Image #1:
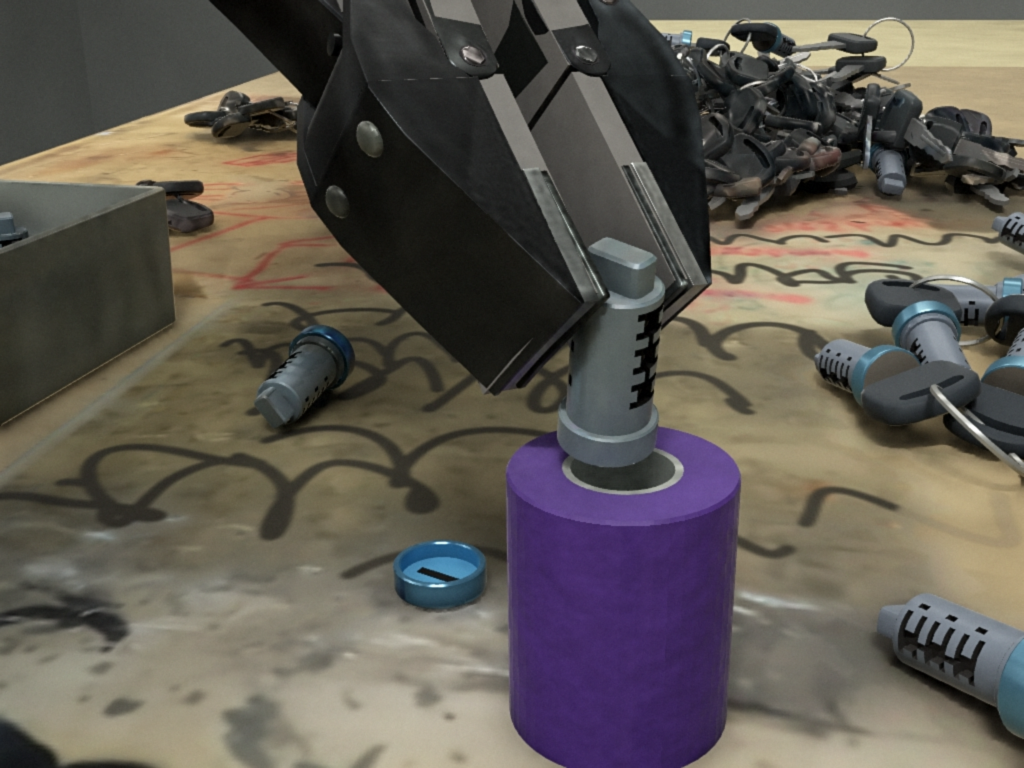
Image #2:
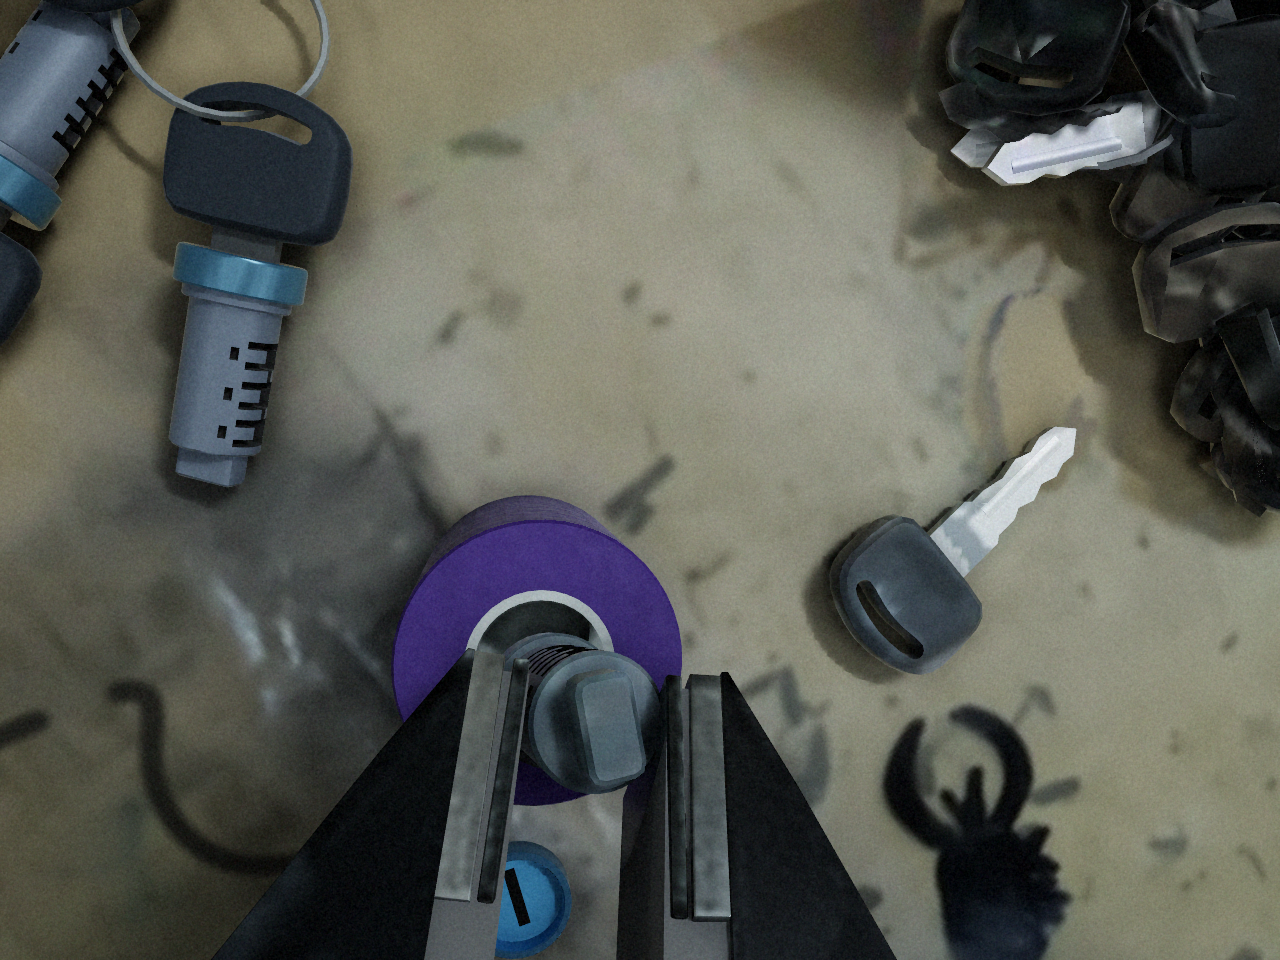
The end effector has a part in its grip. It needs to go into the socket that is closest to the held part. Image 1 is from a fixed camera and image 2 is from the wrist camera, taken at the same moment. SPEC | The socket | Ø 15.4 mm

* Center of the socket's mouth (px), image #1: [622, 467]
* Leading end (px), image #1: [606, 438]
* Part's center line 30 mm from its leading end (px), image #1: [621, 257]
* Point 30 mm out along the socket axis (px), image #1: [627, 270]
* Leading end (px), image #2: [548, 696]
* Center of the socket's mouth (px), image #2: [540, 665]
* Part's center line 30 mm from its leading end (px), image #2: [609, 727]
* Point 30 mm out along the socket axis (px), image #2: [556, 750]
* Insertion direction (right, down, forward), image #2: [-0.15, -0.05, 0.99]
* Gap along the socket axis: 0.4 cm
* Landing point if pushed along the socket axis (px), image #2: [546, 687]
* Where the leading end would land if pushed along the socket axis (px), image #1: [605, 463]
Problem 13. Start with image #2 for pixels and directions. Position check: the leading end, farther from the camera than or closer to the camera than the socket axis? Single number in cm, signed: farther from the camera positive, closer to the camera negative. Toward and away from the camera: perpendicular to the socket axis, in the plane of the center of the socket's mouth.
0.3
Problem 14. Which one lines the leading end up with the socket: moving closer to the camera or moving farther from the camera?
Closer
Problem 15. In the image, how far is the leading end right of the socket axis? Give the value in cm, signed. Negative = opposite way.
0.0
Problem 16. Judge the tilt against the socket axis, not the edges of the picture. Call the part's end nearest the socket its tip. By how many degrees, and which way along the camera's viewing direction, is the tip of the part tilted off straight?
9° away from the camera
